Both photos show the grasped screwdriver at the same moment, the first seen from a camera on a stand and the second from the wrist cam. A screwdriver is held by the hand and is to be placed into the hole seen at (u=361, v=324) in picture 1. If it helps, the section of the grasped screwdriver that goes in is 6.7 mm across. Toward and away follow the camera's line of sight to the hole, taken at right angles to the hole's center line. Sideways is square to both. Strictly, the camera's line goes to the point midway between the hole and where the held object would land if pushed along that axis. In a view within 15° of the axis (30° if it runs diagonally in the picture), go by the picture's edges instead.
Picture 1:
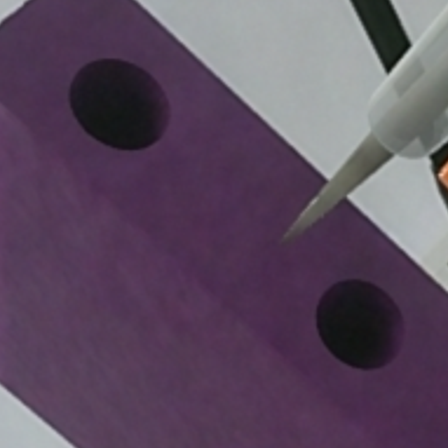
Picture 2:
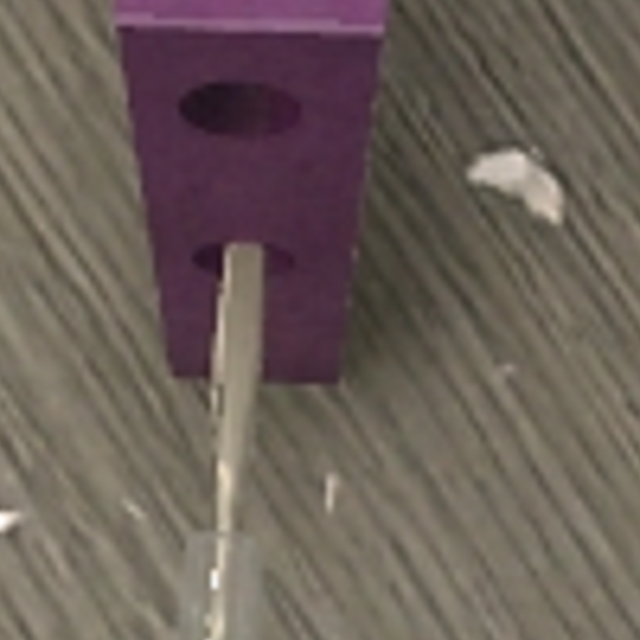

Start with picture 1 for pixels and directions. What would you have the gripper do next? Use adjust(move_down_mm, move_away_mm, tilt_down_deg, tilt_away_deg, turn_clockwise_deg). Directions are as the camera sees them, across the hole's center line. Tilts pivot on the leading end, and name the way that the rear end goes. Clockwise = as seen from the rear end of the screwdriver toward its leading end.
adjust(9.8, 0.3, -1, 1, 0)
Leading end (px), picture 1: (291, 233)
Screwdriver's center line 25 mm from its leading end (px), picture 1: (414, 112)
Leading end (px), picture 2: (246, 246)
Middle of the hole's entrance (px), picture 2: (244, 260)
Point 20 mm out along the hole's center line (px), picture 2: (233, 496)
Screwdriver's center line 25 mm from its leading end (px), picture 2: (224, 564)
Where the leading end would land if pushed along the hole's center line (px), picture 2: (247, 213)
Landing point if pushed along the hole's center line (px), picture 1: (280, 245)
